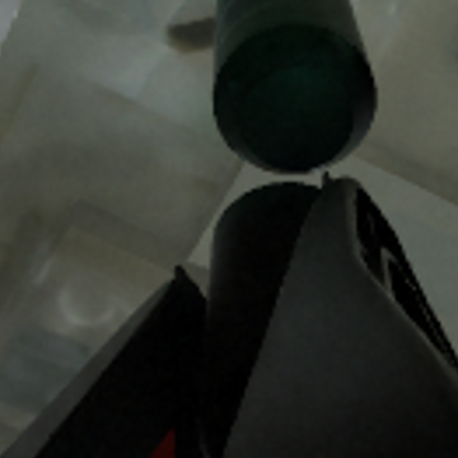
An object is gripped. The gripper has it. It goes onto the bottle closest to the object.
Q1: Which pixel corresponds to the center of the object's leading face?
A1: (286, 247)

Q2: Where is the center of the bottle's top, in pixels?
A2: (297, 120)

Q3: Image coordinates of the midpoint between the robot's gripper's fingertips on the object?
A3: (277, 265)

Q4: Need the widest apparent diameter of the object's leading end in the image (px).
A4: 151

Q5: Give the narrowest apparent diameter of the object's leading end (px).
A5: 128

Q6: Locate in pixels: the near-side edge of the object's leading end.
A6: (279, 182)

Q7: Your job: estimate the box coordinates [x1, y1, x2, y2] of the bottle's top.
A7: [237, 64, 357, 175]

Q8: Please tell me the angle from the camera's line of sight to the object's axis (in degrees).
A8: 38

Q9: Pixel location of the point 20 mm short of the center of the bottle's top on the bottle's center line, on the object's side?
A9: (306, 187)

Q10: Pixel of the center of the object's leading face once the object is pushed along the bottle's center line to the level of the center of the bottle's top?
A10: (277, 143)

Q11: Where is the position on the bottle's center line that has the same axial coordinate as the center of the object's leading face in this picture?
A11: (311, 220)

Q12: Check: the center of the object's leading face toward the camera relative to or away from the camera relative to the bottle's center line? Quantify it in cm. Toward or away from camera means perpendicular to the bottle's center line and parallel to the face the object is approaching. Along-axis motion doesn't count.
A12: 0.37 cm away

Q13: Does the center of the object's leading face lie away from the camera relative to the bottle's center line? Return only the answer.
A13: yes

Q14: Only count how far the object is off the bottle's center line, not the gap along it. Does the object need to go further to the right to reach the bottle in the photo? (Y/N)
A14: Y
